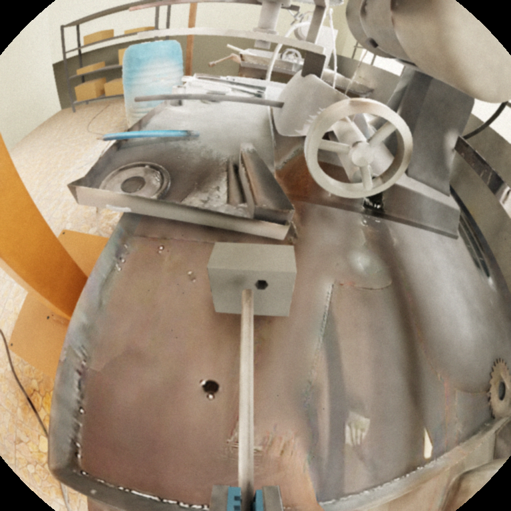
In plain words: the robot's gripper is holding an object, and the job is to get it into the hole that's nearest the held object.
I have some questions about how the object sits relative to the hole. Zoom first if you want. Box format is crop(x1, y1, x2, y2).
crop(190, 250, 290, 350)
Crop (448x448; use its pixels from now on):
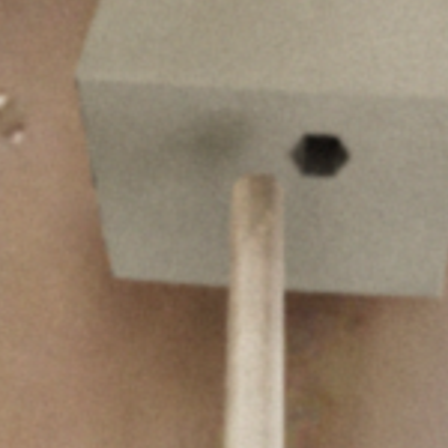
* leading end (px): [258, 186]
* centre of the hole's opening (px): [319, 156]
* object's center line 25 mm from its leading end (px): [254, 404]
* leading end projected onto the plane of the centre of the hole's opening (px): [265, 131]
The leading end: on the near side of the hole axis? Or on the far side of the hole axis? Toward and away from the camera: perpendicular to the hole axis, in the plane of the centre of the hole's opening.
near side
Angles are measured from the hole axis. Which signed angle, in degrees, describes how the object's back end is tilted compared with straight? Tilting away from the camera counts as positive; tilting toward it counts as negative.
+11°
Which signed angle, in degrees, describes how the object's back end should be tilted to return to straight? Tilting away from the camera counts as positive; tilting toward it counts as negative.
-11°
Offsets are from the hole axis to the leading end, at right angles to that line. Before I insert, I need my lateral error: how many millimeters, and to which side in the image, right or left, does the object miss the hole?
6.5 mm, left
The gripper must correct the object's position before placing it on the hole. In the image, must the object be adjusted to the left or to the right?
To the right
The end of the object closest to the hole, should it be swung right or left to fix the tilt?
It should be swung right.
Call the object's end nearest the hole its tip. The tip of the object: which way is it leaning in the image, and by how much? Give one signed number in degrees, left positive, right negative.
5°
